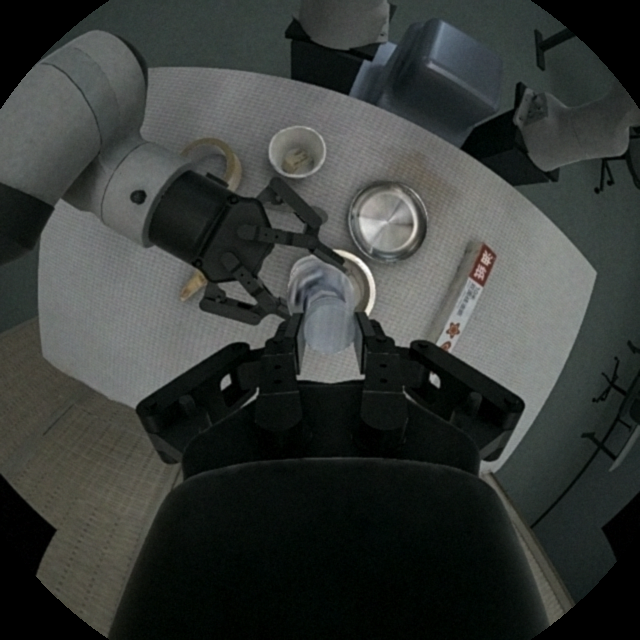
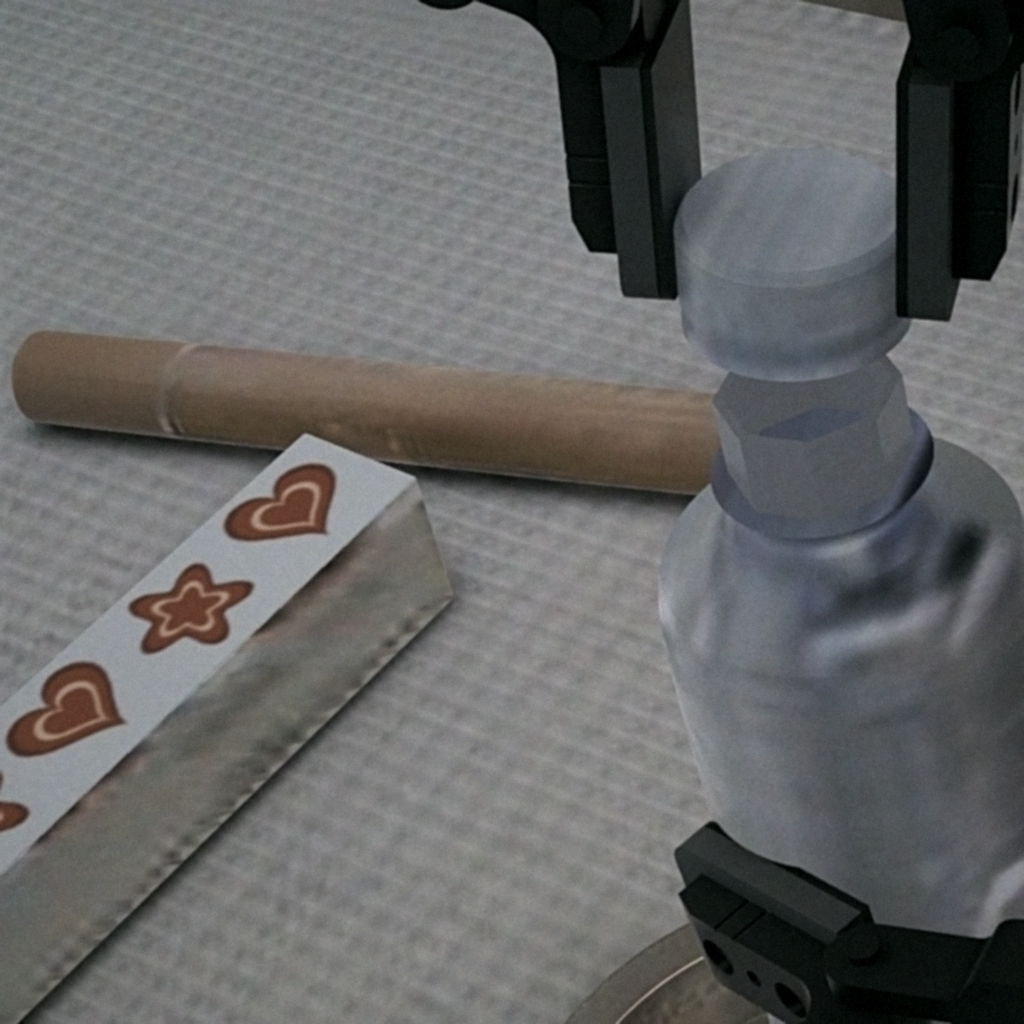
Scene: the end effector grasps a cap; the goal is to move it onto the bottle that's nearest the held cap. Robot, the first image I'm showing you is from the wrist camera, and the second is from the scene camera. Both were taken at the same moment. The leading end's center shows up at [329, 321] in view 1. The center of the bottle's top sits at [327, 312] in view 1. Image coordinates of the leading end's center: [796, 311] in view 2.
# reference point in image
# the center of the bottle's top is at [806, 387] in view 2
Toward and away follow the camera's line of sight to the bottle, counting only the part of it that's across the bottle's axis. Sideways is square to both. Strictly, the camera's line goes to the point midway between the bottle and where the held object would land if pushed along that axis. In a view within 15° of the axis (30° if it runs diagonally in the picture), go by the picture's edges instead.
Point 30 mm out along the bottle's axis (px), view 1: [333, 327]
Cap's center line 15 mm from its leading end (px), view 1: [329, 330]
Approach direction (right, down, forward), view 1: [-0.09, -0.30, 0.95]
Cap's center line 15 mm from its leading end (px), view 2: [792, 218]
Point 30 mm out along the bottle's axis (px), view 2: [770, 210]
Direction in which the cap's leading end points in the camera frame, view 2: [0.10, 0.77, 0.63]
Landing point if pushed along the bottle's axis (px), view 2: [809, 375]
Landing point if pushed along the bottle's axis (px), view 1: [327, 316]

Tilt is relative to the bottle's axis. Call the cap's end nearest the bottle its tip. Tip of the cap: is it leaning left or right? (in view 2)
Left.

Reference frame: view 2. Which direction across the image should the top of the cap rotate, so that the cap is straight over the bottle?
Left

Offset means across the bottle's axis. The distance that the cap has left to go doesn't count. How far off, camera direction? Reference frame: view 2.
2.5 mm too far from the camera.

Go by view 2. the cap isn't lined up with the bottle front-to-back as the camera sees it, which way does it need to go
forward, toward the camera

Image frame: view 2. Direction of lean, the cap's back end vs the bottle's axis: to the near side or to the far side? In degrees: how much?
Far side, 1.3°
